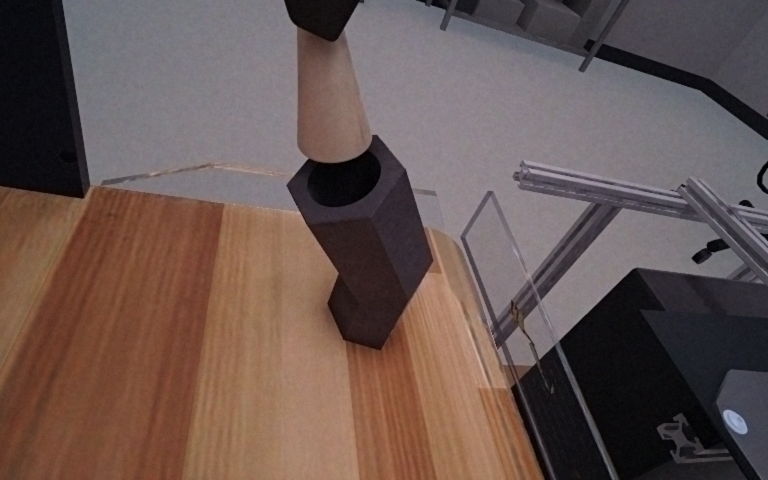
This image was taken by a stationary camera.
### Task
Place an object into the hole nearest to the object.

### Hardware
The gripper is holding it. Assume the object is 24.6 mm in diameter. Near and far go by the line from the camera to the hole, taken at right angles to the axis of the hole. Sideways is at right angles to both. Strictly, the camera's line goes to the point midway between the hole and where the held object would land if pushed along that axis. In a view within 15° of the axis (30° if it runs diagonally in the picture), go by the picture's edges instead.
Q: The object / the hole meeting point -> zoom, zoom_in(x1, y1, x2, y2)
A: zoom_in(190, 20, 470, 300)
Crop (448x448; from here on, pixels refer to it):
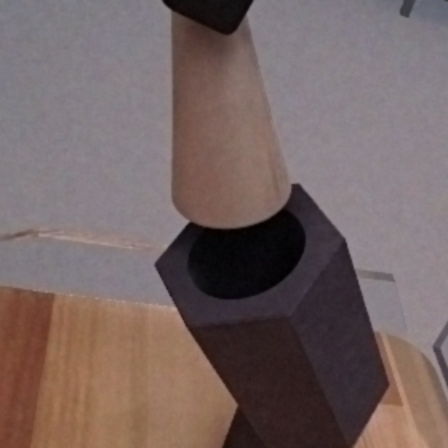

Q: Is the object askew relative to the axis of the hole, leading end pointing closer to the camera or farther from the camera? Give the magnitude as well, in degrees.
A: closer, 1.0°

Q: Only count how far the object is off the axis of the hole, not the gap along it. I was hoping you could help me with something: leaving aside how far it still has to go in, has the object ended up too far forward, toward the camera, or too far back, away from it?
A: back

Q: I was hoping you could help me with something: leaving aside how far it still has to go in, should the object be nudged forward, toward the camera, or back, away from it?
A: forward

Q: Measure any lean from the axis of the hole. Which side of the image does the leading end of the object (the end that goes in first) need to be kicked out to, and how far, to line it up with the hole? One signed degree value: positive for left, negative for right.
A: -14.1°
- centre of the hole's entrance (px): (245, 250)
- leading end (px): (231, 192)
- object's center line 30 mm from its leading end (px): (213, 50)
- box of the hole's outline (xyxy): [187, 205, 305, 299]
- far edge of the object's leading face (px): (216, 160)
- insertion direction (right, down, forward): [0.25, 0.55, 0.80]
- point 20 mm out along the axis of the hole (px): (210, 177)
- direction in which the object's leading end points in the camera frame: [0.02, 0.65, 0.76]
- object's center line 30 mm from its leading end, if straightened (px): (174, 65)
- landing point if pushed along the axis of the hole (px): (241, 214)
